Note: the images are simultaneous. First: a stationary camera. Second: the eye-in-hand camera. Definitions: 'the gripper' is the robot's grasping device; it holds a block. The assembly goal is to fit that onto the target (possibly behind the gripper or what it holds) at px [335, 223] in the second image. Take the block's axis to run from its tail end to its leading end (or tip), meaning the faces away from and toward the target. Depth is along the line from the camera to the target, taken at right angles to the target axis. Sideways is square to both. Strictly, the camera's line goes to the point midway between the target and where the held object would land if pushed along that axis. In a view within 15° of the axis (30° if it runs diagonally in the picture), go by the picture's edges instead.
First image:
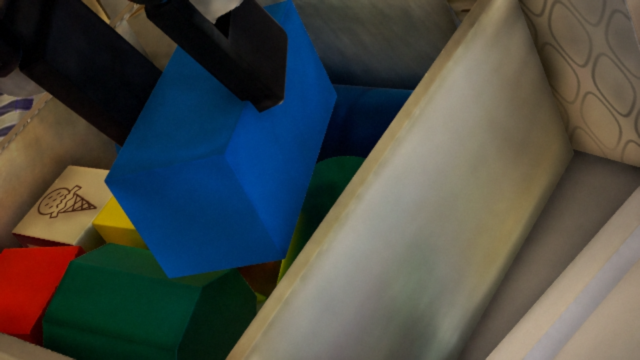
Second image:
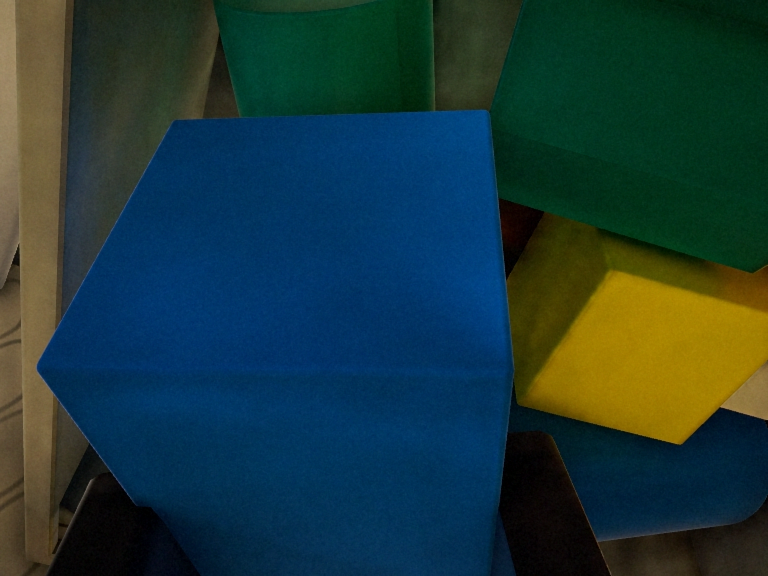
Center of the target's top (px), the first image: (314, 240)
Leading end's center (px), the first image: (258, 181)
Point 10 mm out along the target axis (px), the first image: (296, 212)
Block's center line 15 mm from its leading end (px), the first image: (231, 132)
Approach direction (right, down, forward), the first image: [0.41, 0.69, 0.60]
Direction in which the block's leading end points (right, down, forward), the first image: [0.39, 0.75, 0.54]
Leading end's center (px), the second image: (359, 327)
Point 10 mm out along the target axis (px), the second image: (326, 265)
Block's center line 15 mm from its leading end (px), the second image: (346, 434)
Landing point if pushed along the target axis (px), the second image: (372, 229)
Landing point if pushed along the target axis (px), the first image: (296, 239)
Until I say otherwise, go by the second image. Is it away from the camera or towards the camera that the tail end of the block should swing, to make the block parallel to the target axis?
Towards
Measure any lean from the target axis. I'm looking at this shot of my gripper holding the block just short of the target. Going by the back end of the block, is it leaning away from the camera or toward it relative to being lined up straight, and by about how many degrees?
Away from the camera, 5°
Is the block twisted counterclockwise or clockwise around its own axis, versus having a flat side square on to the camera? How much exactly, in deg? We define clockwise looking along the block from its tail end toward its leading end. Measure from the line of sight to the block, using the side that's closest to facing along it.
10 degrees counterclockwise
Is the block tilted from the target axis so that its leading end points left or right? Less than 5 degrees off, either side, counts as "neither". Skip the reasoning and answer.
neither
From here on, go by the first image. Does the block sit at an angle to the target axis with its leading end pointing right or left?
Left
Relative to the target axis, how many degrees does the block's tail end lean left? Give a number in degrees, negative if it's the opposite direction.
-3
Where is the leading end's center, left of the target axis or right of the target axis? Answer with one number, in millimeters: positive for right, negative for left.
-3.7
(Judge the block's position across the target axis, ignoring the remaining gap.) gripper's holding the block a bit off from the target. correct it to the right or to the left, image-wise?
to the right
